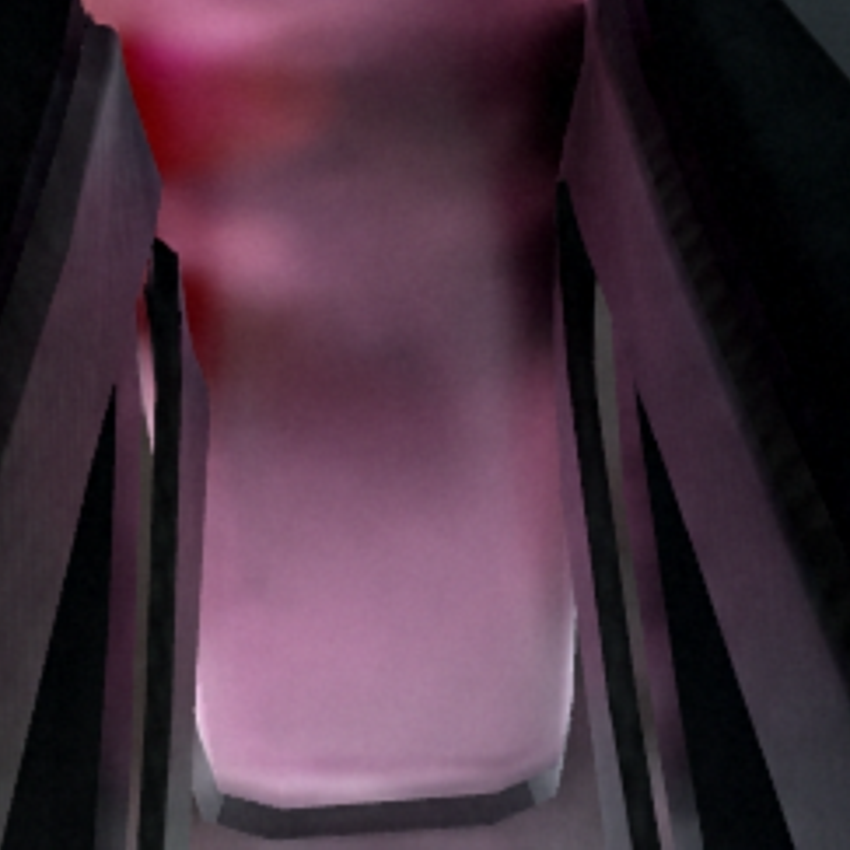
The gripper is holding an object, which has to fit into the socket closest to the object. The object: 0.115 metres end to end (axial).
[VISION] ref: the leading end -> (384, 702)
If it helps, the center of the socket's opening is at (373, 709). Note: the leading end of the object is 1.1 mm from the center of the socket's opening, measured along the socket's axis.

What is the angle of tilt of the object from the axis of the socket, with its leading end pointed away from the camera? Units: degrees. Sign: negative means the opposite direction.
-5.1

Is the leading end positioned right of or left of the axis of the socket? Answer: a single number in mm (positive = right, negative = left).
0.6

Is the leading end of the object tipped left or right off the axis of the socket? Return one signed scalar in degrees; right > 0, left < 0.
1.0
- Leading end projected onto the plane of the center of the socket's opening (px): (384, 709)
